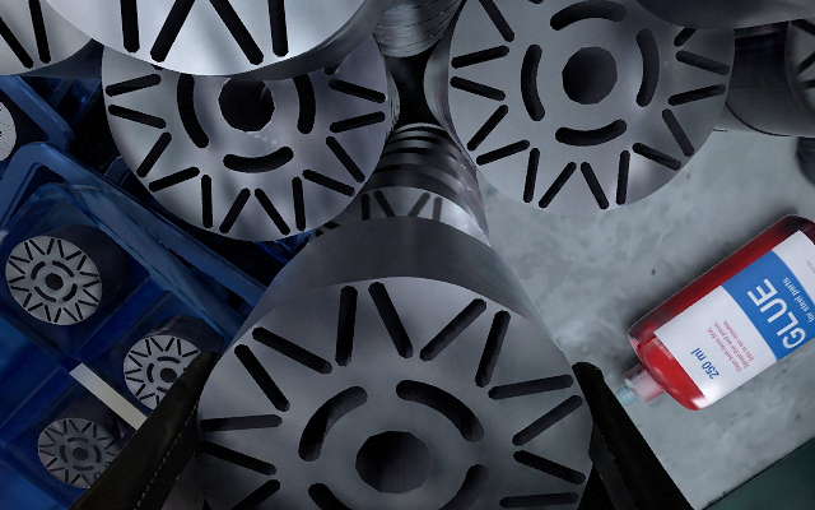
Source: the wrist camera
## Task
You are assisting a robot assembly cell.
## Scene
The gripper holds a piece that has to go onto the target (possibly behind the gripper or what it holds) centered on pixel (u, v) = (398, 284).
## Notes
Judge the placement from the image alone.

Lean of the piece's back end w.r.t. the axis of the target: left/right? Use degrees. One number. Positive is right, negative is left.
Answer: 0

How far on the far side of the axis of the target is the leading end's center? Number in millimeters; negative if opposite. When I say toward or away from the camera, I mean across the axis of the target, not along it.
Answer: -3

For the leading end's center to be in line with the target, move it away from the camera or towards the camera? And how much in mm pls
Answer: away, 3 mm

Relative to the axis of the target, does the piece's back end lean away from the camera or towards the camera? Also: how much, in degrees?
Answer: away, 1 deg

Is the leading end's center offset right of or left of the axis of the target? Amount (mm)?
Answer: 0 mm
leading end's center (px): (397,354)
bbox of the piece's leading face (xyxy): [256, 216, 540, 469]
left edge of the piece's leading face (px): (254,349)
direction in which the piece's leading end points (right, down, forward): [0.00, -0.32, 0.95]
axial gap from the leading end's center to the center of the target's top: 60 mm
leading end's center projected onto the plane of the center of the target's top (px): (399,276)
